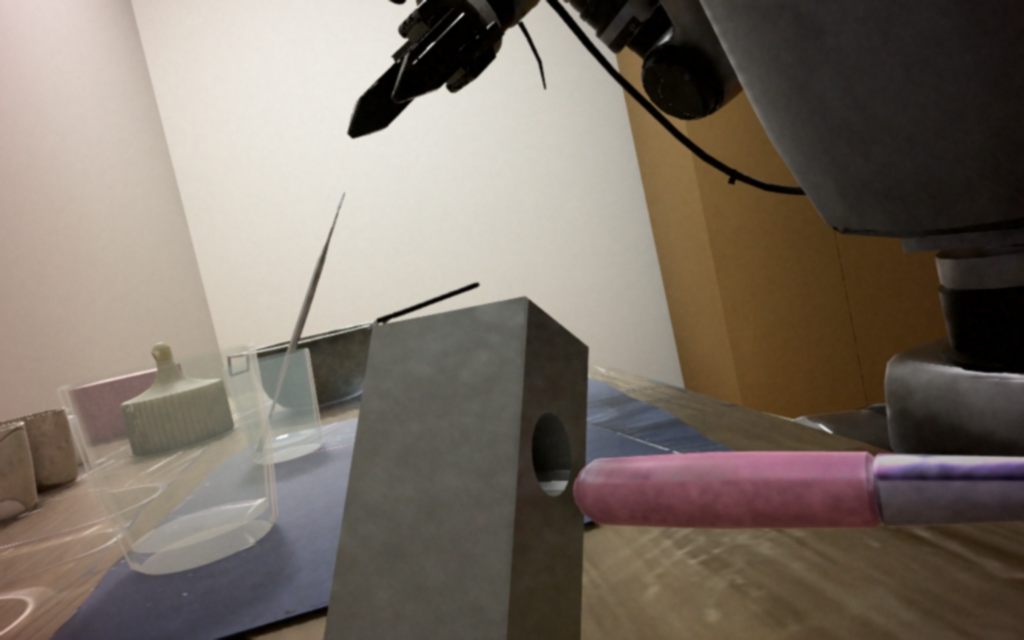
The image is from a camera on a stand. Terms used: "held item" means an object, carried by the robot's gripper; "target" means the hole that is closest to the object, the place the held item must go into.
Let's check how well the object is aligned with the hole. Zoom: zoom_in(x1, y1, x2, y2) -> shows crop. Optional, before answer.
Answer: zoom_in(460, 240, 860, 640)
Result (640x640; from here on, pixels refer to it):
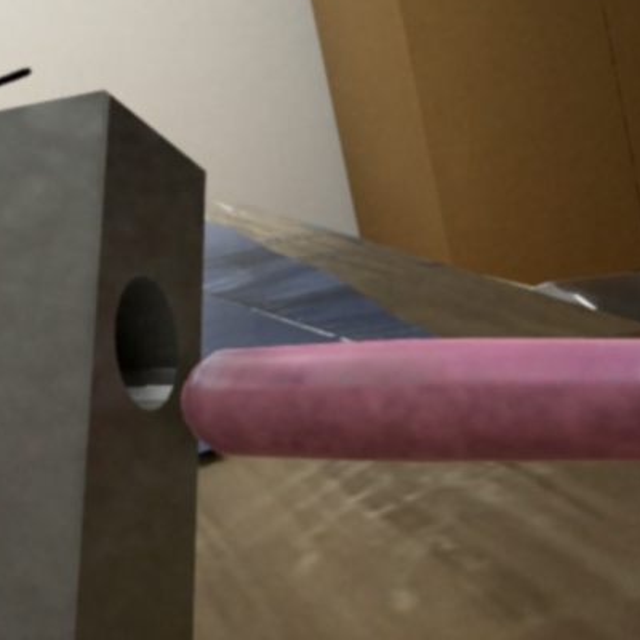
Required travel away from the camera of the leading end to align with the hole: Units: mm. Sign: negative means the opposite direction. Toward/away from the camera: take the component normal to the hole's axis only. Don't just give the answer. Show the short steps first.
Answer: Leading end at (190, 402), hole at (147, 342)
Gap along the axis ≈ 5.4 mm
Pushed straight in, it lands at (143, 404)
Its miss has a component of 7.8 px toward the camera
Scale that way ≈ 4.47 px/mm
Offset = 7.8 / 4.47 = 1.7 mm
Answer: +1.7
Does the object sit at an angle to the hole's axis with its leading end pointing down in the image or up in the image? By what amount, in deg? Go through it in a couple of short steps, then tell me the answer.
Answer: Leading end at (190, 402)
30 mm back along its center line: (495, 400)
If it were straight, that would be at (493, 390)
The difference has a component of 10.6 px down in the image
At about 11.59 px/mm, that's 10.6 / 11.59 = 0.9 mm
Its tail end leans asin(0.9 / 30) = 2° that way, so its leading end points up in the image
Answer: up, 2 degrees
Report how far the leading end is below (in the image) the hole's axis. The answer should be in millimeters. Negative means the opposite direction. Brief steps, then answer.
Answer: Leading end at (190, 402), hole at (147, 342)
Gap along the axis ≈ 5.4 mm
Pushed straight in, it lands at (143, 404)
Its miss has a component of 61.9 px down in the image
Scale that way ≈ 9.7 px/mm
Offset = 61.9 / 9.7 = 6.4 mm
Answer: +6.4
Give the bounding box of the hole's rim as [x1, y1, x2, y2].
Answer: [114, 276, 177, 410]
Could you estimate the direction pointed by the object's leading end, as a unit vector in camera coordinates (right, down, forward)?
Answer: [-0.86, 0.12, 0.50]
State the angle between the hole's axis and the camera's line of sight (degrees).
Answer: 62 degrees
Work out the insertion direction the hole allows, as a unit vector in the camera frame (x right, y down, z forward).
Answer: [-0.86, 0.15, 0.49]
